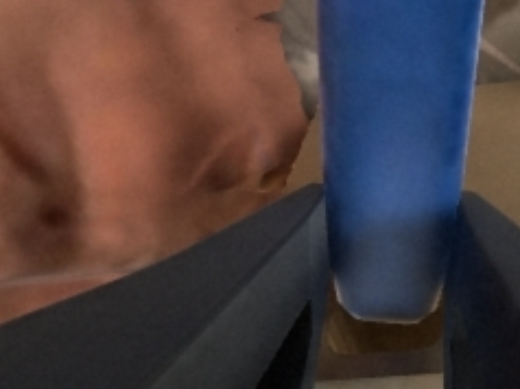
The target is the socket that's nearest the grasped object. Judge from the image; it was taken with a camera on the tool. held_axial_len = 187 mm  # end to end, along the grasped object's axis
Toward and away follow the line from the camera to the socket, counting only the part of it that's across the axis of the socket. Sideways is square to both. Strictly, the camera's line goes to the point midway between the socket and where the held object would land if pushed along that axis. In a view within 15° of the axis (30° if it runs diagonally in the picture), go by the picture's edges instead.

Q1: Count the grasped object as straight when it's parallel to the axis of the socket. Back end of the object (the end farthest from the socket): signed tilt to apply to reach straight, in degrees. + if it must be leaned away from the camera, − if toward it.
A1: 13°
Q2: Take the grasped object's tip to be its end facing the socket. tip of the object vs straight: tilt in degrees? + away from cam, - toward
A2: +13°
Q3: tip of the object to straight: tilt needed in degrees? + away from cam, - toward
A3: -13°
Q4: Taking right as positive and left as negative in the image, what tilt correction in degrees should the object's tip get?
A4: 11°
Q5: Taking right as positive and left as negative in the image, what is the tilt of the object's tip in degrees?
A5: -11°
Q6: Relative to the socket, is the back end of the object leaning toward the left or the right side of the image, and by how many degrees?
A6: Toward the right side, 11 degrees
